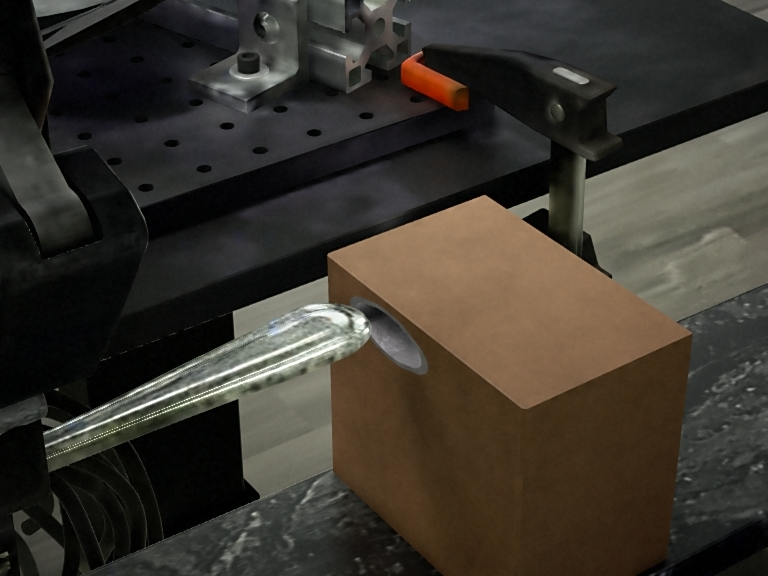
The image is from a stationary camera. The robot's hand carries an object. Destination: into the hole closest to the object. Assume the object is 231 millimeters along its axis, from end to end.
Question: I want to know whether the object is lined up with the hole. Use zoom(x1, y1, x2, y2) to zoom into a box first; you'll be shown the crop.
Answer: zoom(50, 156, 470, 576)
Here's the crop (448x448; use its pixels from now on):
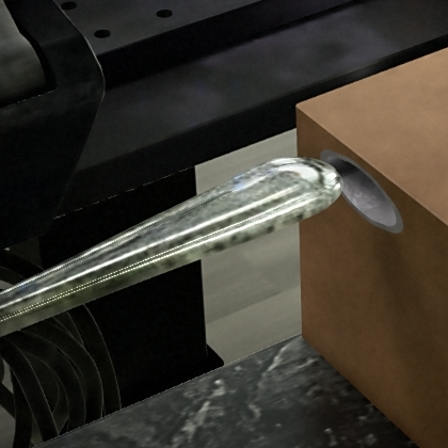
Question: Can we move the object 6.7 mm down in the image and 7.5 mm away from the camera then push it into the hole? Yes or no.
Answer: Yes. It's already straight, so go ahead.
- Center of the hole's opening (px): [360, 190]
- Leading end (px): [333, 170]
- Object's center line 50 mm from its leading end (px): [140, 252]
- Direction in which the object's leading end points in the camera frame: [0.82, -0.34, 0.47]
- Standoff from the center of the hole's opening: 8.6 mm
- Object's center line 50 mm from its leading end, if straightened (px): [139, 247]
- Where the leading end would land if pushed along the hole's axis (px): [364, 157]
